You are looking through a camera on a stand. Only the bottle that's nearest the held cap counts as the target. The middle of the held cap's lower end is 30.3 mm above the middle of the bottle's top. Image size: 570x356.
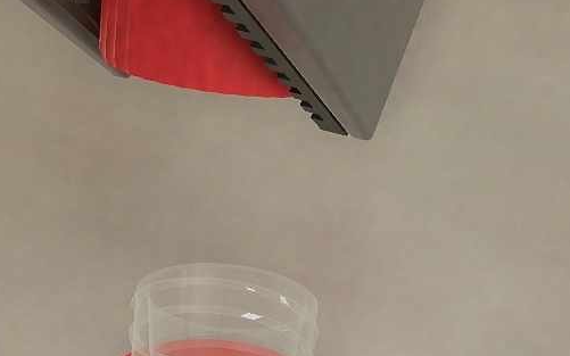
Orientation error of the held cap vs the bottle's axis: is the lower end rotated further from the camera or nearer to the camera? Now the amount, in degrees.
0.7° nearer
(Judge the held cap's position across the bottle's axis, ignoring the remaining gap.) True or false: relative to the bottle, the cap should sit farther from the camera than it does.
False
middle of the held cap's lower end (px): (217, 71)
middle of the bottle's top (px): (228, 295)
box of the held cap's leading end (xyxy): [99, 47, 330, 98]
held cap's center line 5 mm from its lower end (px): (221, 33)
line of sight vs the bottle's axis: 67.5°
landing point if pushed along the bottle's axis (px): (197, 281)
